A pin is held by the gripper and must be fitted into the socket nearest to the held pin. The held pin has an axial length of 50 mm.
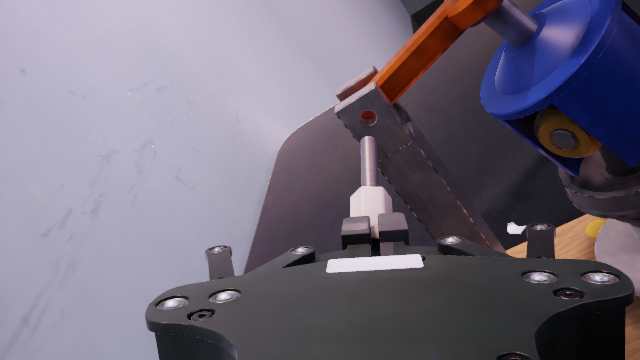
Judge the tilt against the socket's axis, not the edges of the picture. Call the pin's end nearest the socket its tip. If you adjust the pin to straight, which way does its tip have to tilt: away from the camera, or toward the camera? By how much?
Away from the camera, 14 degrees
